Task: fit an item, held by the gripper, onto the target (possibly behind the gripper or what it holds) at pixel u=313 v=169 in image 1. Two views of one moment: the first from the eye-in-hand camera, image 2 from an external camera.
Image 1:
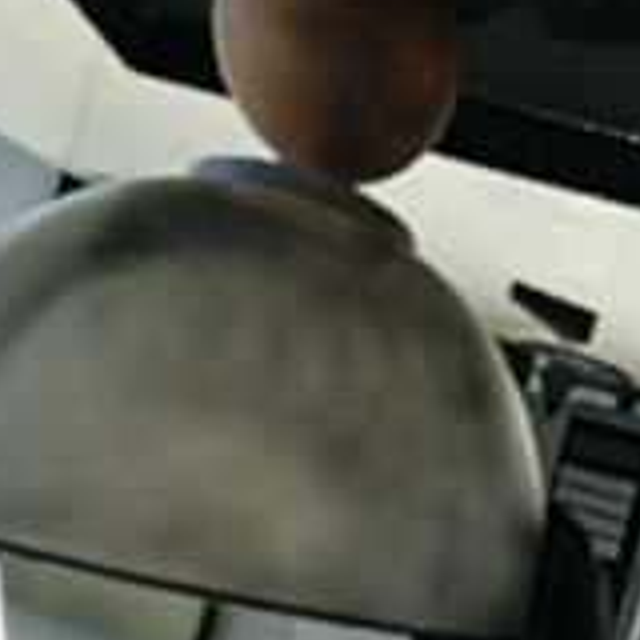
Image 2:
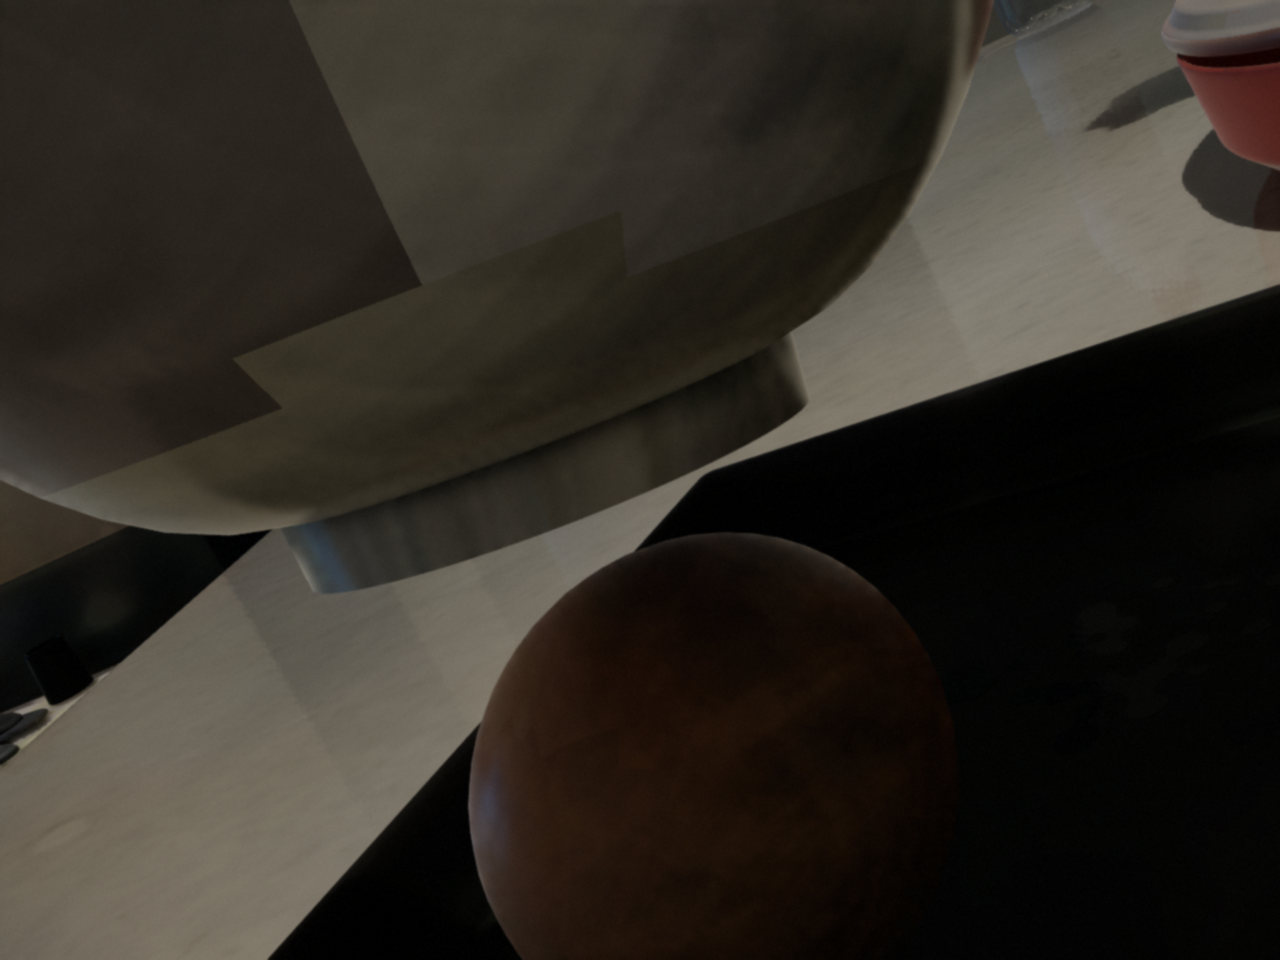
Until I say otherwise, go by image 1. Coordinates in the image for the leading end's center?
(302, 221)
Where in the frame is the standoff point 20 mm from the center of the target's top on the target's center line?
(284, 271)
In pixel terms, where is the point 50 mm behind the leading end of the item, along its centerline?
(230, 479)
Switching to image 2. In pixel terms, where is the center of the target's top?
(608, 585)
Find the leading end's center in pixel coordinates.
(560, 487)
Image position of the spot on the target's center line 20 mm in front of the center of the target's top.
(502, 383)
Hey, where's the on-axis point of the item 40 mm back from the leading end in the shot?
(386, 37)
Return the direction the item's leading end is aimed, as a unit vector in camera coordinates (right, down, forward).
[0.35, 0.93, 0.13]
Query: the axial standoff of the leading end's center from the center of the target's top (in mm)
10 mm
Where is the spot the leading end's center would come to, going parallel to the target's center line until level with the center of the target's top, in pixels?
(612, 585)
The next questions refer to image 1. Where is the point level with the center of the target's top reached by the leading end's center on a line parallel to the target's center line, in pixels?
(316, 171)
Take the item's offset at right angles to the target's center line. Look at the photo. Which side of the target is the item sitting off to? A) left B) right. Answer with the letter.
B
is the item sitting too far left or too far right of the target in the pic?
too far right
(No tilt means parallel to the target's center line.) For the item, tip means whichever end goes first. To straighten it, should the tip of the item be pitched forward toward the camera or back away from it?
The tip should be pitched forward toward the camera.
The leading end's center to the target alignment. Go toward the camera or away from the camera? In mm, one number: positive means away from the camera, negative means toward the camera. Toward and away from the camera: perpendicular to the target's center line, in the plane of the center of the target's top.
0
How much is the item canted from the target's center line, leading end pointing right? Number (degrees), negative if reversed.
0
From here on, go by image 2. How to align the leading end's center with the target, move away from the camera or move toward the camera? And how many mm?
away, 1 mm
